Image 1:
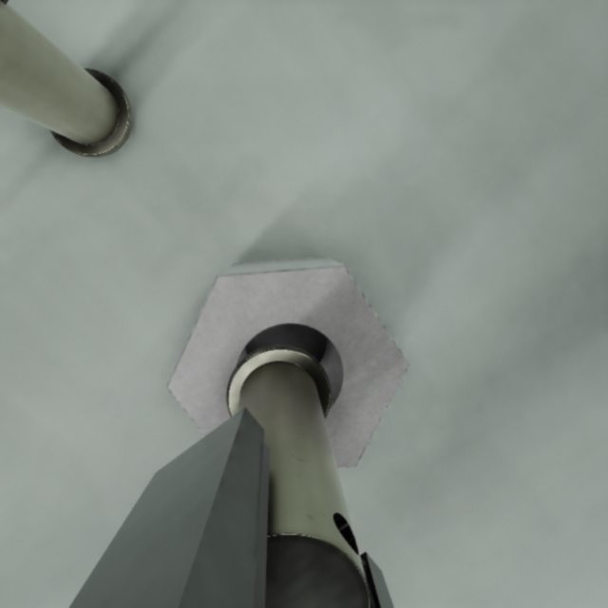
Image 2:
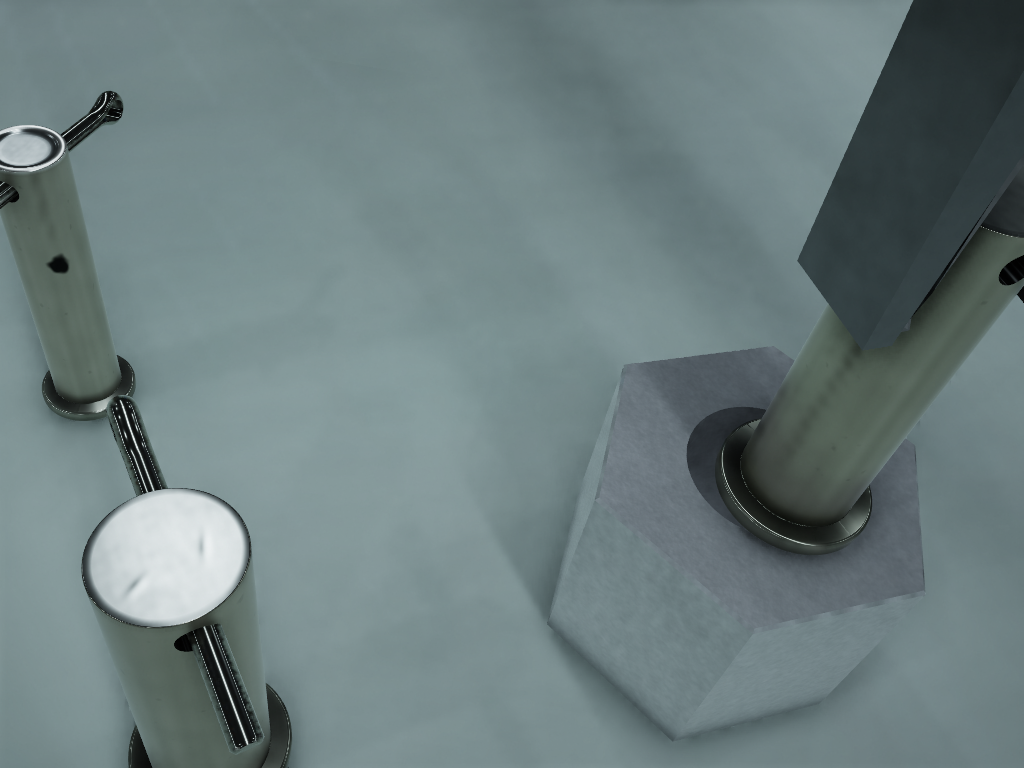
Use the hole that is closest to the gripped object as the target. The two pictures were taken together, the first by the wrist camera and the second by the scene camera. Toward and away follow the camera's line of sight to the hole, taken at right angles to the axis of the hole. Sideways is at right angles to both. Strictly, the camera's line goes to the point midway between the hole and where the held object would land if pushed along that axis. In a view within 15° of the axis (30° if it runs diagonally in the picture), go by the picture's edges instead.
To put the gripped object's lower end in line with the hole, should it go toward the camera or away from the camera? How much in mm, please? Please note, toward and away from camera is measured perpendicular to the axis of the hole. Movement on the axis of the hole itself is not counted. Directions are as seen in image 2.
away, 1 mm

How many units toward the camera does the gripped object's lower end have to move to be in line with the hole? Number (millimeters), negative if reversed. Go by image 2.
-1

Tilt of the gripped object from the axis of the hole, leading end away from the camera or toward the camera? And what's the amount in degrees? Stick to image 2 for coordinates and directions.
0°

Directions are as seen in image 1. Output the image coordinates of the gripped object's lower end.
(279, 393)

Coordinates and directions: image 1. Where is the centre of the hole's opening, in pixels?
(289, 376)

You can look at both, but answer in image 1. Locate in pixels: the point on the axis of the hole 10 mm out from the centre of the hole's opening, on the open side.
(291, 390)

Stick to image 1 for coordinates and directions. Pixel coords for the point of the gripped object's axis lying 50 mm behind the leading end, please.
(281, 523)

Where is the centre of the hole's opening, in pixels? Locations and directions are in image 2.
(765, 469)

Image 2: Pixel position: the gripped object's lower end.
(789, 488)

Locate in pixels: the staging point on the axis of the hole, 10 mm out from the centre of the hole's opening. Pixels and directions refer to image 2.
(786, 434)

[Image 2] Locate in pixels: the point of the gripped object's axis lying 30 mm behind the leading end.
(866, 373)

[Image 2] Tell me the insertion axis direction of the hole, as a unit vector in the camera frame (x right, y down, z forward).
[-0.15, 0.65, 0.74]

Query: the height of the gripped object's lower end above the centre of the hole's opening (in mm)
1 mm

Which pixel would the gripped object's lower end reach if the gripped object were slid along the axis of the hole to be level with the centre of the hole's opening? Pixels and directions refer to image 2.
(788, 490)

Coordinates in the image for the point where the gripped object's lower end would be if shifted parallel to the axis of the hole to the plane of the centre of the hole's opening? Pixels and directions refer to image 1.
(279, 392)

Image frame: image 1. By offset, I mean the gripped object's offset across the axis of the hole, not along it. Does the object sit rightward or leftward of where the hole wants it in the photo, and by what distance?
Leftward, 3 mm
